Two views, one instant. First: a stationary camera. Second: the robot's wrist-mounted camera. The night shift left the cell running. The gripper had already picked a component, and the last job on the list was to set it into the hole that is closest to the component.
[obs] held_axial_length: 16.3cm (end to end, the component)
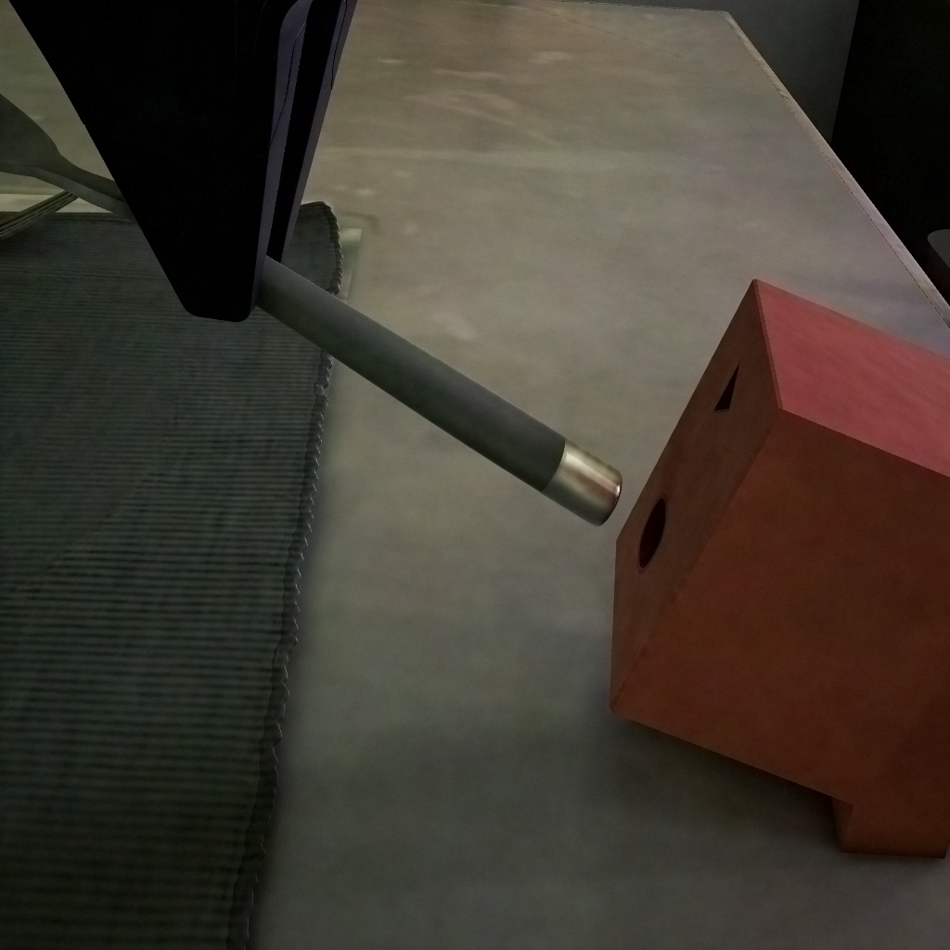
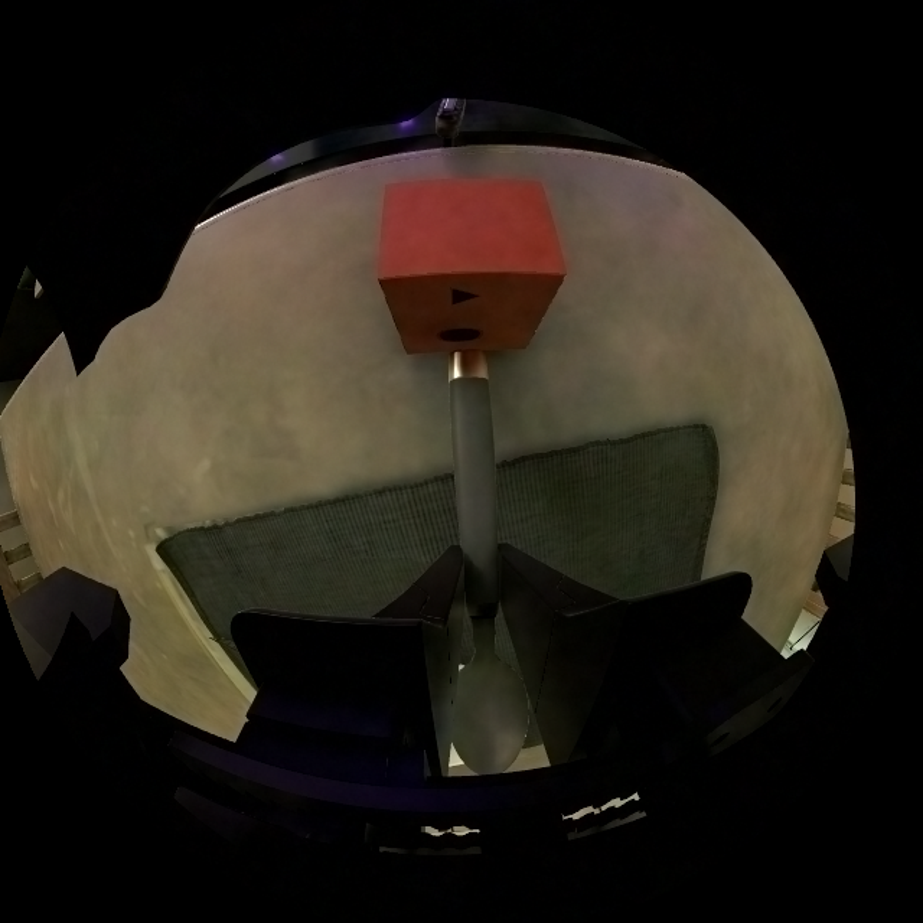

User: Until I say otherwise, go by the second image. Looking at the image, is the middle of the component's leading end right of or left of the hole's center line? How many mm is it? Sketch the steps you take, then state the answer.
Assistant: Leading end at (466, 354), hole at (459, 335)
Gap along the axis ≈ 10.1 mm
Pushed straight in, it lands at (465, 330)
Its miss has a component of 5.5 px right
Scale that way ≈ 2.5 px/mm
Offset = 5.5 / 2.5 = 2.2 mm
=> 2.2 mm right
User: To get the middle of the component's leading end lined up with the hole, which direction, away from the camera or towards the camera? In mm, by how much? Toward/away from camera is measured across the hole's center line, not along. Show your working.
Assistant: The second image: leading end at (466, 354), hole at (459, 335)
The first image: leading end at (610, 500), hole at (652, 533)
Let g be the gap along the axis, d the offset away from the second image's camera, and s the offset to the right in the second image
s ≈ 2.2 mm
In the second image it looks 7.5 mm out along the axis: 0.91 g + 0.42 d = 7.5
In the first image it looks -2.7 mm across the axis (down is positive): 0.9 d + 0.43 s = -2.7
Solving: g = 10.1 mm, d = -4.1 mm
=> 4.1 mm away
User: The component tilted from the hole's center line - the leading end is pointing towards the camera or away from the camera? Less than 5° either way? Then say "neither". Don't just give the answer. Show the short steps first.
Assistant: If it were straight, the component would be seen about 68° from end-on
It's seen about 60° from end-on
Its tail end leans 68 - 60 = 8° towards the camera, so its leading end points away from the camera
=> Away
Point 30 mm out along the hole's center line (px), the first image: (500, 473)
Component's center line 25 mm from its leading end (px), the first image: (490, 431)
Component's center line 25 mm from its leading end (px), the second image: (470, 414)
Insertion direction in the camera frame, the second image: [-0.06, -1.00, 0.05]
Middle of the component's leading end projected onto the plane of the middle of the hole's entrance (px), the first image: (662, 520)
